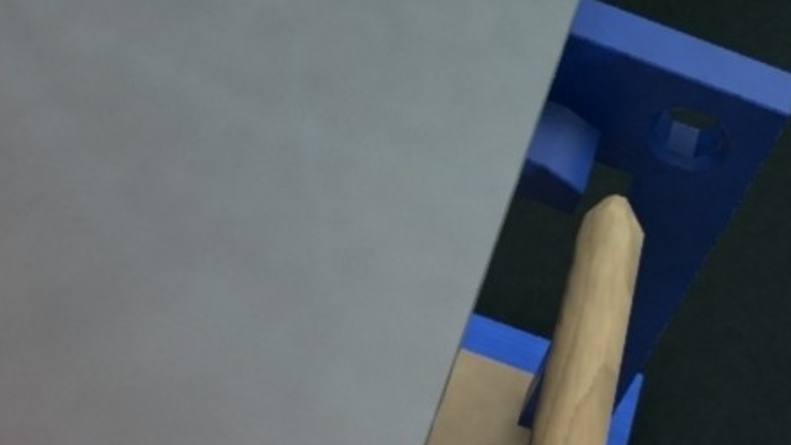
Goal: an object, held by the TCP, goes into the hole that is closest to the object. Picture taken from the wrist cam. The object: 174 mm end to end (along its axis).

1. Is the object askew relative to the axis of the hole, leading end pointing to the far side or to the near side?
Far side
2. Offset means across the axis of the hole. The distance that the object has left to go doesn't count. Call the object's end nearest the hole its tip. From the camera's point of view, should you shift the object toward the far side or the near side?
The near side
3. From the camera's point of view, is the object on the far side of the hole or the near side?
The far side
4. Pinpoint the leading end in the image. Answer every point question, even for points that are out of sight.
(616, 204)
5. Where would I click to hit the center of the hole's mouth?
(688, 138)
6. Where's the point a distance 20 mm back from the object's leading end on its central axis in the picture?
(595, 307)
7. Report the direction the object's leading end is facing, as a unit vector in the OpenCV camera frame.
[0.13, -0.51, 0.85]
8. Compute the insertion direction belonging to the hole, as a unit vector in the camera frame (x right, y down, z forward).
[0.21, -0.66, 0.72]
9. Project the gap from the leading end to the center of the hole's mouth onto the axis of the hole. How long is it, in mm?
12.1 mm
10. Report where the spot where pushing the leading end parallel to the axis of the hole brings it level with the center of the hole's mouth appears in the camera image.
(635, 137)
